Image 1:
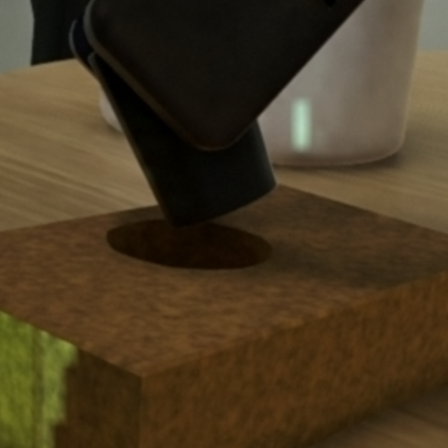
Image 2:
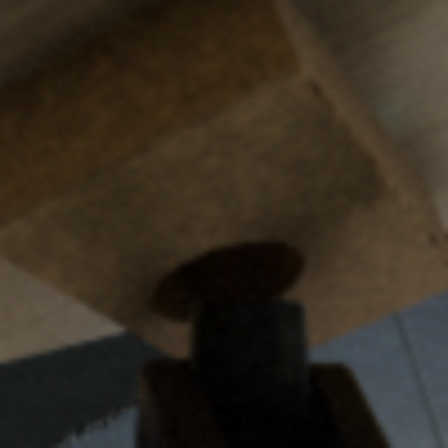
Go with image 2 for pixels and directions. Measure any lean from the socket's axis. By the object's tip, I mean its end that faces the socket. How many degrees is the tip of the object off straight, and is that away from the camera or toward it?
20°, toward the camera
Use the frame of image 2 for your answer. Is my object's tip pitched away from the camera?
No.
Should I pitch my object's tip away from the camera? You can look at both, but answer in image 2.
Yes.
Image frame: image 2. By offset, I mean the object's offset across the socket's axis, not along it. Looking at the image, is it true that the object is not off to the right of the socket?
No
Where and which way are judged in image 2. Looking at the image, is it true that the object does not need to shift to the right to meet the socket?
Yes
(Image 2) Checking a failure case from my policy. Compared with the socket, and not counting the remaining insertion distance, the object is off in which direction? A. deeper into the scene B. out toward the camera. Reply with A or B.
B
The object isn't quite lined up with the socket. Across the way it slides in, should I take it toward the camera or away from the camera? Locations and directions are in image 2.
away
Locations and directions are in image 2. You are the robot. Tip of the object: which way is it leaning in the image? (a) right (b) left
a
